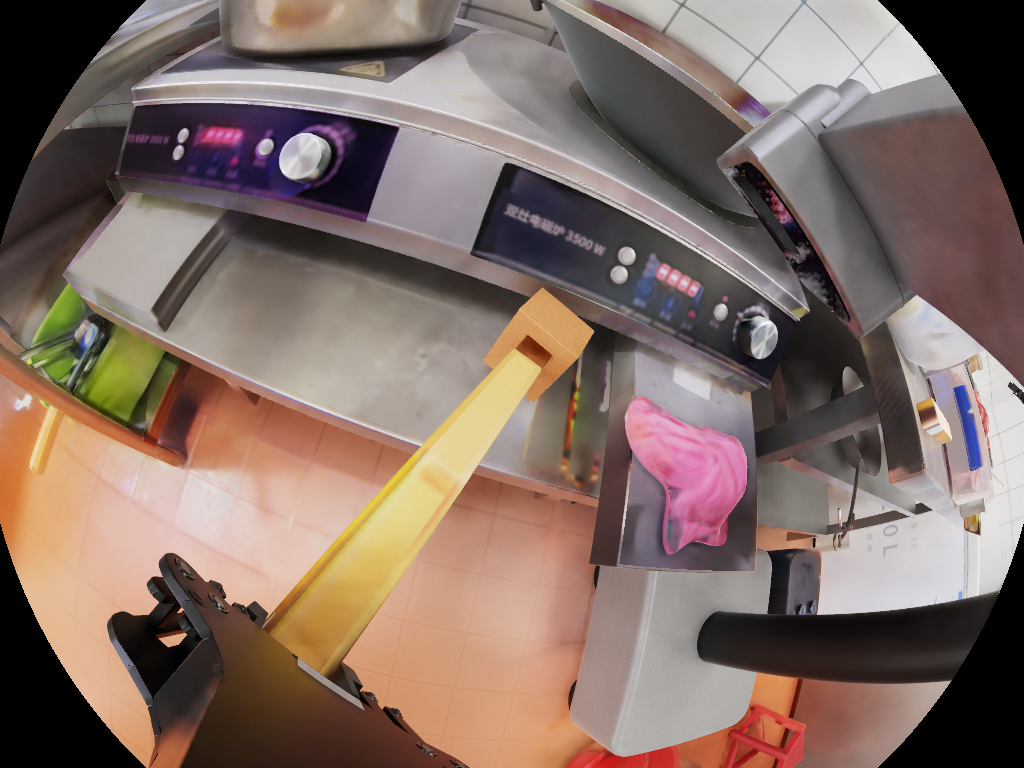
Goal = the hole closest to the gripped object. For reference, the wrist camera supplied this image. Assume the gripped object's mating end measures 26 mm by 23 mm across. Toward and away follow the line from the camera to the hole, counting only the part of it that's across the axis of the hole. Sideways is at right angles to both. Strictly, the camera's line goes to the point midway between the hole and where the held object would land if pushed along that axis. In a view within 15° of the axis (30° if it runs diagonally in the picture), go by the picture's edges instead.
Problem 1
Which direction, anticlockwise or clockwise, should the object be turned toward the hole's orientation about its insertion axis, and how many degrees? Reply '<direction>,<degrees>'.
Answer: clockwise,5
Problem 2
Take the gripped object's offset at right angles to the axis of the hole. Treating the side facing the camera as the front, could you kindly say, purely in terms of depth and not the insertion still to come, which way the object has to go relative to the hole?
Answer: Toward the back
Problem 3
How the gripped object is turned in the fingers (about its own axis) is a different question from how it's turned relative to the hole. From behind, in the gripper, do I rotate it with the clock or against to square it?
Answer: with
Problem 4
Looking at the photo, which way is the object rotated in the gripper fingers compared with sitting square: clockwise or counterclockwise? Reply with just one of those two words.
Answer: counterclockwise
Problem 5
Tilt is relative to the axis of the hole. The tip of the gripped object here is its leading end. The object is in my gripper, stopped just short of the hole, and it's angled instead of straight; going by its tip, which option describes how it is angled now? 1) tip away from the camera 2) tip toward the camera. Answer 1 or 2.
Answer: 1
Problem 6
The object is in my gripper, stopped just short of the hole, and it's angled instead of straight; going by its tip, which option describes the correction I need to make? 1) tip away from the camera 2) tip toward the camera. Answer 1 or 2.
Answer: 2
